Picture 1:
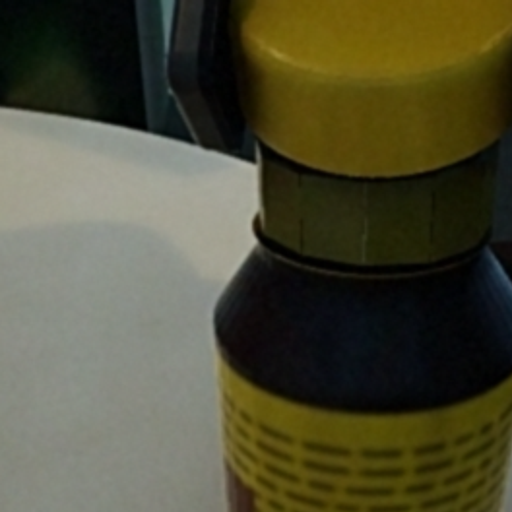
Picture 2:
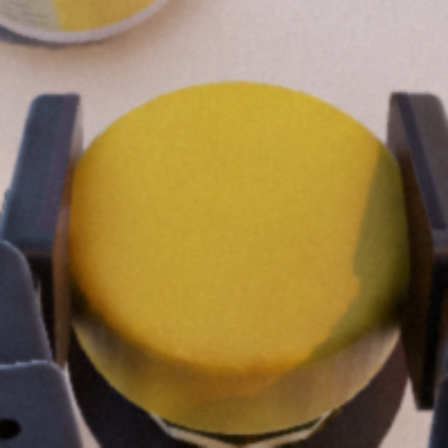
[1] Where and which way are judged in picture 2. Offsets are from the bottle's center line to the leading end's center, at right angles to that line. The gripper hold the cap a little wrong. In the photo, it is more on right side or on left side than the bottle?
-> Left side
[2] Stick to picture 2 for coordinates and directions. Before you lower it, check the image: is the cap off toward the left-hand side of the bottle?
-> Yes
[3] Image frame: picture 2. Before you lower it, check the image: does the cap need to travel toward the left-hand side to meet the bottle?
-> No
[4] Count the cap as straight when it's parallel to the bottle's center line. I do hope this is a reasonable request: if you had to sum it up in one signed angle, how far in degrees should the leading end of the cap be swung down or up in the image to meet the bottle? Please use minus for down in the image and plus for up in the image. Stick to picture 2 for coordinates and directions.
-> +23°
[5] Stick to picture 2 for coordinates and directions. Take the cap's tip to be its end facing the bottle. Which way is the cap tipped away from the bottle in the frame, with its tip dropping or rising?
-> dropping
